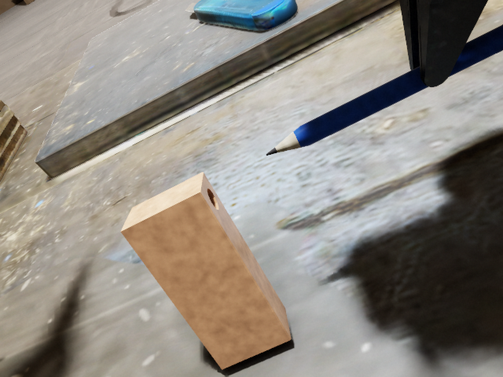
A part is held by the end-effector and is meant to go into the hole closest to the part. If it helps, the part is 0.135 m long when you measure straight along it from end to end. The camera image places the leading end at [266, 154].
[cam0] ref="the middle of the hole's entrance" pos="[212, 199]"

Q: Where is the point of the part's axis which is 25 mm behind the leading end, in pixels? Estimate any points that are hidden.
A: [331, 122]
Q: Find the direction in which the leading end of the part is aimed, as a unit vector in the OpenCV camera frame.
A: [-0.89, 0.44, 0.12]
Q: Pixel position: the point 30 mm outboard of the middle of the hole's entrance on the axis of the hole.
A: [288, 161]
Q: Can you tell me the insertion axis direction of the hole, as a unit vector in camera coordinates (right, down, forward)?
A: [-0.89, 0.44, 0.14]
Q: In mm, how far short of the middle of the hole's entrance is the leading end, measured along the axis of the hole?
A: 24.1 mm
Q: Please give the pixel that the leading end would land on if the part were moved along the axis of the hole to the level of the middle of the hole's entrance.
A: [206, 185]
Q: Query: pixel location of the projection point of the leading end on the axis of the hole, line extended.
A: [273, 169]
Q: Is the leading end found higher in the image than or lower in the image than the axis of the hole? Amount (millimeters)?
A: 5.6 mm higher
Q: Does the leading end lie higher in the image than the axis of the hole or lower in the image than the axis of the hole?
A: higher
